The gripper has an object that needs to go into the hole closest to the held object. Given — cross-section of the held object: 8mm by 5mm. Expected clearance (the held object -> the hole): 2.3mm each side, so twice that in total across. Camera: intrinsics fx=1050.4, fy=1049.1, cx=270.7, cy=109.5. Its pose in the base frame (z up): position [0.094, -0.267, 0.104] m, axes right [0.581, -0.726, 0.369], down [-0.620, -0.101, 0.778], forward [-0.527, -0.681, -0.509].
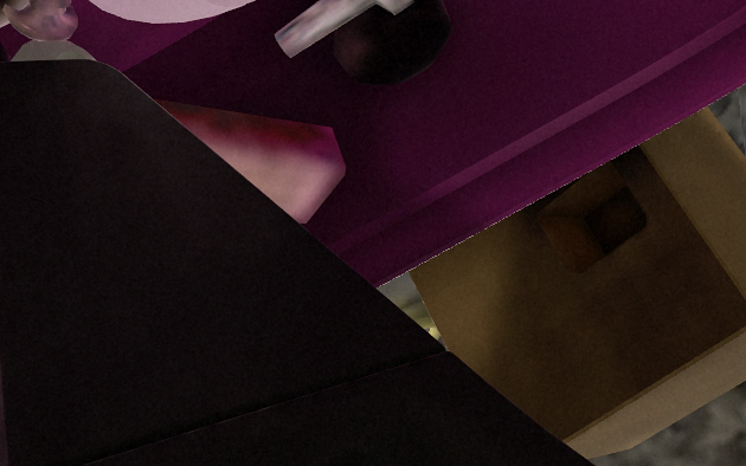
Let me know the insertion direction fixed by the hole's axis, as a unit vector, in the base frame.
[0.00, -1.00, 0.00]
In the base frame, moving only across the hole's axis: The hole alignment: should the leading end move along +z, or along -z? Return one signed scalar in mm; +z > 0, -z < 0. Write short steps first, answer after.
Move down in the image ≈ 2.2 mm, along [-0.62, 0.00, 0.79]
Move farther from the camera ≈ 2.4 mm, along [-0.79, 0.00, -0.62]
z: 2.2 × 0.79 + 2.4 × -0.62 = 0.3 mm
Final answer: 0.3
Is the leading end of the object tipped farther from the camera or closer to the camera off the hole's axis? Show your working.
If it were straight, the object would be seen about 44° from end-on
It's seen about 58° from end-on
Its back end leans 58 - 44 = 14° farther from the camera, so its leading end points closer to the camera
Final answer: closer
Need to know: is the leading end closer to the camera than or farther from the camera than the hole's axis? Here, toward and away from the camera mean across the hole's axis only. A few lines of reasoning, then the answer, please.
Leading end at [317, 177], hole at [590, 218]
Gap along the axis ≈ 50.9 mm
Pushed straight in, it lands at [608, 201]
Its miss has a component of 17.7 px closer to the camera
Scale that way ≈ 7.48 px/mm
Offset = 17.7 / 7.48 = 2.4 mm
Final answer: closer
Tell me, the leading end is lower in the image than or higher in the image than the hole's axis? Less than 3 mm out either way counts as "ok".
ok
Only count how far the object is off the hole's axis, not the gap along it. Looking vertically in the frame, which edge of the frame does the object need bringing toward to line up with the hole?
The bottom edge
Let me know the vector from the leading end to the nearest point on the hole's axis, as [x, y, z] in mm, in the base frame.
[-3.3, 0.0, 0.3]
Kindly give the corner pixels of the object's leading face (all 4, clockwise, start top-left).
[332, 127], [347, 171], [303, 227], [289, 183]
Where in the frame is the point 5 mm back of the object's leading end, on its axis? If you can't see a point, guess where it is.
[268, 171]
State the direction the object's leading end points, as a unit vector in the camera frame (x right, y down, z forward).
[0.86, 0.14, 0.49]
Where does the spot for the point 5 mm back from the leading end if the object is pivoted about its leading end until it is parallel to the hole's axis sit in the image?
[276, 174]
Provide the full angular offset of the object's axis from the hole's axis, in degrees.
14
